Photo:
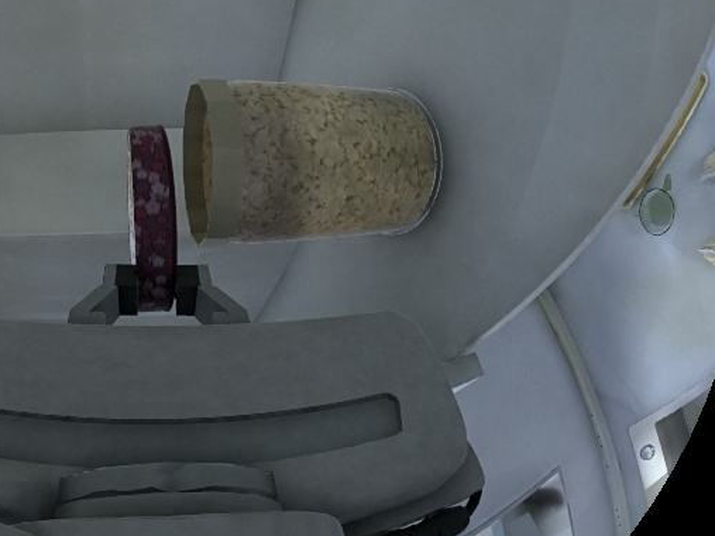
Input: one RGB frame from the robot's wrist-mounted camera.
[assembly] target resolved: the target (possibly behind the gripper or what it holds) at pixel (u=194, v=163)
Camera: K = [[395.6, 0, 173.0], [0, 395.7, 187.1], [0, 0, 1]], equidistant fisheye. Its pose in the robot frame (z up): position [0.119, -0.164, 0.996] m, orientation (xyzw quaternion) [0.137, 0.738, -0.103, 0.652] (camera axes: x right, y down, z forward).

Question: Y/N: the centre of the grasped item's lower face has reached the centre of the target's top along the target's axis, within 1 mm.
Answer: no
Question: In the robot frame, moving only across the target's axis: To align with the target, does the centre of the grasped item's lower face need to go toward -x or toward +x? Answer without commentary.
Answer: -x
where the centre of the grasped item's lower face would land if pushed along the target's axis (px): (195, 216)
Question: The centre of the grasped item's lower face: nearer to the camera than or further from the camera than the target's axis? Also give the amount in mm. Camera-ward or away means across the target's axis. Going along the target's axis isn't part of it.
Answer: Unclear from this view: probably between 12.0 mm nearer and 6.0 mm further. I'd look again from closer, or from another side.
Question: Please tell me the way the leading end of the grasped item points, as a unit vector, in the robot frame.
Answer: [0.01, -0.01, -1.00]
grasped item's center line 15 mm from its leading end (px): (136, 219)
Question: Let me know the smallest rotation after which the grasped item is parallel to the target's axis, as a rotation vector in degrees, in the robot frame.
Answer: [1, 1, 0]
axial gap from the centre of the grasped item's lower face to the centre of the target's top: 18.2 mm
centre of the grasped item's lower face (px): (163, 217)
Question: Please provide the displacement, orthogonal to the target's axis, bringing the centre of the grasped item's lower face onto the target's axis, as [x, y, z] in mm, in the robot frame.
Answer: [-8.7, -28.7, 0.0]
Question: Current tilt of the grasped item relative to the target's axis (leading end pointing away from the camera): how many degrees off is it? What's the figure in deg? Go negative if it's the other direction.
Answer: 0.7
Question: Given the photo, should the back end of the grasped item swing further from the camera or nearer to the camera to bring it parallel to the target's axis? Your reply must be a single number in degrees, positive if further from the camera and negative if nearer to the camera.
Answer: 0.7
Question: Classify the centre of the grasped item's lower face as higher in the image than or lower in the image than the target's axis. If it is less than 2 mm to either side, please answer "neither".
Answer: lower
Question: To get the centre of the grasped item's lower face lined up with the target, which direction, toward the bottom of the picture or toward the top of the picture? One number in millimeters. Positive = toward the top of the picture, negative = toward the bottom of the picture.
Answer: 30.0
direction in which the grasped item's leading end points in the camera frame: [0.99, -0.03, 0.14]
